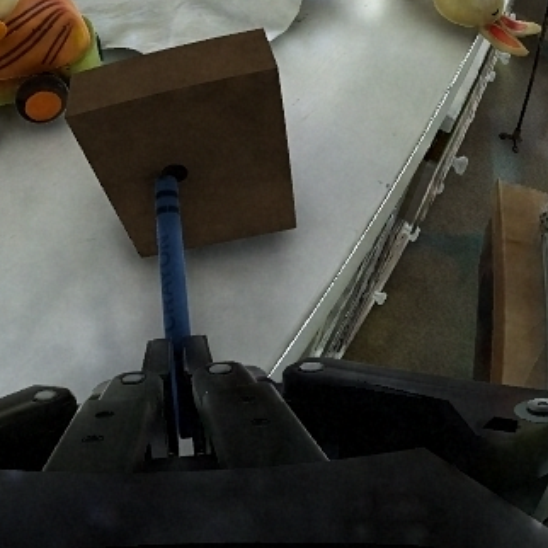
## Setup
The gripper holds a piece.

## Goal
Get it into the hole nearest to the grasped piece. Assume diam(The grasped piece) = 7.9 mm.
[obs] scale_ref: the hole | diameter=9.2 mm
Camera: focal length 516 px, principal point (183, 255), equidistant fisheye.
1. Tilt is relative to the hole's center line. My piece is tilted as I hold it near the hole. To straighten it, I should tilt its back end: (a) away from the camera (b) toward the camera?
b

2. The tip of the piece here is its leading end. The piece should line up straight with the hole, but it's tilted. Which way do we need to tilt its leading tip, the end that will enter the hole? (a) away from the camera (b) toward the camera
a

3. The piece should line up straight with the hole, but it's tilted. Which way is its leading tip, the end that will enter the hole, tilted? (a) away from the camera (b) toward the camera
b

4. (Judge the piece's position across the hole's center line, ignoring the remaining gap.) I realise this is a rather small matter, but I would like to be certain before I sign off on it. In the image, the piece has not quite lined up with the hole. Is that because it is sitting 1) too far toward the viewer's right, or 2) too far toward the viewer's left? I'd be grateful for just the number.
2

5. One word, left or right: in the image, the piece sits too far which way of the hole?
left
